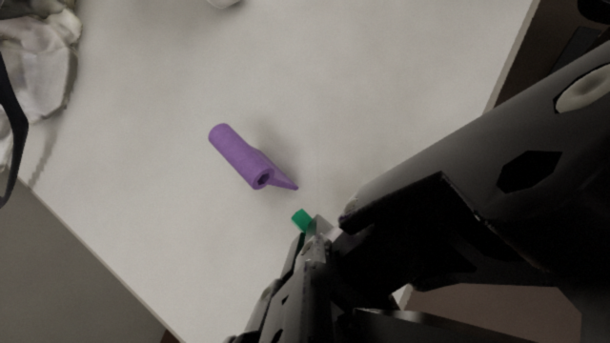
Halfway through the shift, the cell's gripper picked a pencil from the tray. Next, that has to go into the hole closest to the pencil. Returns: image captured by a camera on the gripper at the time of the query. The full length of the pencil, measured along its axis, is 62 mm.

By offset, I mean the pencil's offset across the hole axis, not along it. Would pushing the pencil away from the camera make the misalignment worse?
No
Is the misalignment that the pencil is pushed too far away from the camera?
No
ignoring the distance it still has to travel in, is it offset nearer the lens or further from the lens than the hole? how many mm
nearer the lens, 10.8 mm
